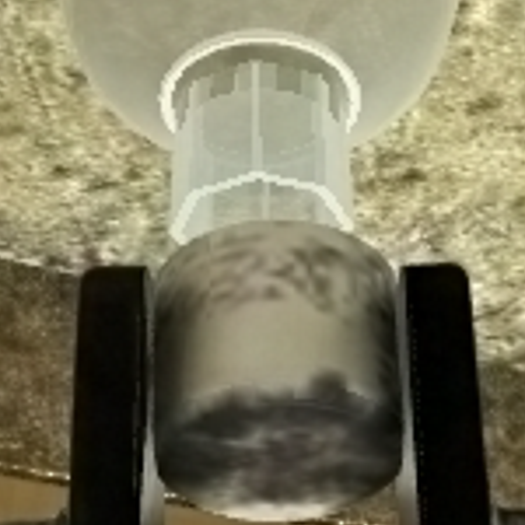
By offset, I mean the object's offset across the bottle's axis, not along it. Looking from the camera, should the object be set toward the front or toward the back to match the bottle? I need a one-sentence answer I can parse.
It should be set toward the back.
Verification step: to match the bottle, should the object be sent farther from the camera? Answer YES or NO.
YES
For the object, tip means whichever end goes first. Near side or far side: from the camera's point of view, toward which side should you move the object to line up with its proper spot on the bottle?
Far side
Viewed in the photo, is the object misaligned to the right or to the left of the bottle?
Right
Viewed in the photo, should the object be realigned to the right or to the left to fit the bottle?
Left
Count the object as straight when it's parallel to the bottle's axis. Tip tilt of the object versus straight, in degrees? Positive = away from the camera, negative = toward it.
+4°
